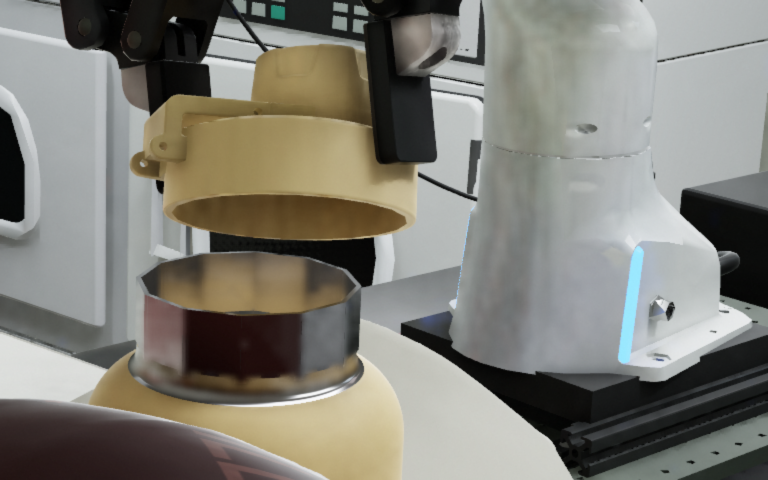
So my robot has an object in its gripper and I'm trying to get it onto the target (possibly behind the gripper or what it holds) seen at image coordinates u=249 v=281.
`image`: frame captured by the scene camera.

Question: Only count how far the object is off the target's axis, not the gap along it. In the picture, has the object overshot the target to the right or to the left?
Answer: It has overshot to the right.

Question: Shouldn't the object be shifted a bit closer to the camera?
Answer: No

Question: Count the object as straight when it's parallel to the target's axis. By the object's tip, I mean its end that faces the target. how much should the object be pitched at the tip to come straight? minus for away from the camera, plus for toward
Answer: -26°

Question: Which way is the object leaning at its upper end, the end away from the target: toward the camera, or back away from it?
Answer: Back away from it
